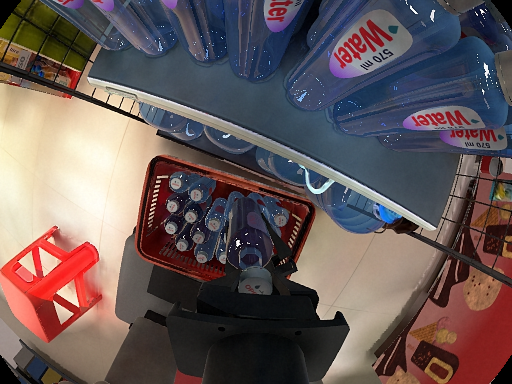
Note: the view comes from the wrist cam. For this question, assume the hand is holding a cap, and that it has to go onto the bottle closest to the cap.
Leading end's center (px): [255, 279]
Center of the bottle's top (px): [250, 262]
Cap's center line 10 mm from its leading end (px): [255, 284]
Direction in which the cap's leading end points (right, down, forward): [0.01, -0.17, 0.99]
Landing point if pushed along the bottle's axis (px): [253, 264]
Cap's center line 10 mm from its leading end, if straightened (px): [256, 284]

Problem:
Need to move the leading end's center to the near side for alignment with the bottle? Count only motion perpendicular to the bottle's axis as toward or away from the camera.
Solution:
Yes

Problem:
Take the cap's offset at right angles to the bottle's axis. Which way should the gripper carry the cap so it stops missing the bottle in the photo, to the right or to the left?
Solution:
It should carry it to the left.

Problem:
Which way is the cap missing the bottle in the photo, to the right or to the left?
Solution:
It's missing it to the right.
